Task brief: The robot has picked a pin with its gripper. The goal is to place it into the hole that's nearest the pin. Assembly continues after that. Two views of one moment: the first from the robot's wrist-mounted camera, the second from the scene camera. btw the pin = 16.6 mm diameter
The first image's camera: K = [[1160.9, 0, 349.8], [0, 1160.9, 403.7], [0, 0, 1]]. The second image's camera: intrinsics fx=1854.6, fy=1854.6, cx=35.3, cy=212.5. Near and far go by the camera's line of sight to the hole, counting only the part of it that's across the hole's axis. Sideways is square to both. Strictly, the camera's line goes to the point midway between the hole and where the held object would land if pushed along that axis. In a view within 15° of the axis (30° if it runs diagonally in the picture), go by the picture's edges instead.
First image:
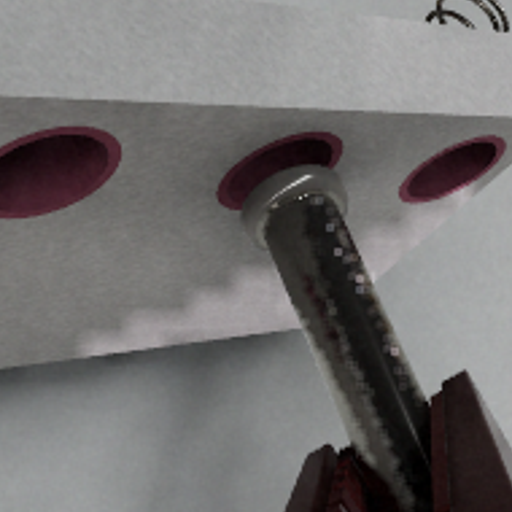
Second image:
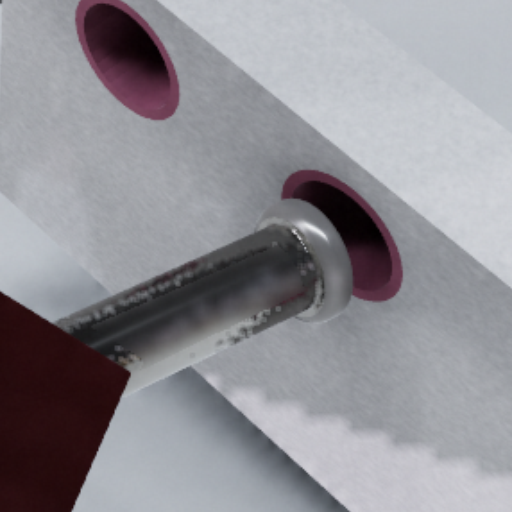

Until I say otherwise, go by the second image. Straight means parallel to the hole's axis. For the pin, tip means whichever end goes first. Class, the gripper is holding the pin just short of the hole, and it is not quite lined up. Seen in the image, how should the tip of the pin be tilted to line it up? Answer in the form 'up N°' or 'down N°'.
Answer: up 12°
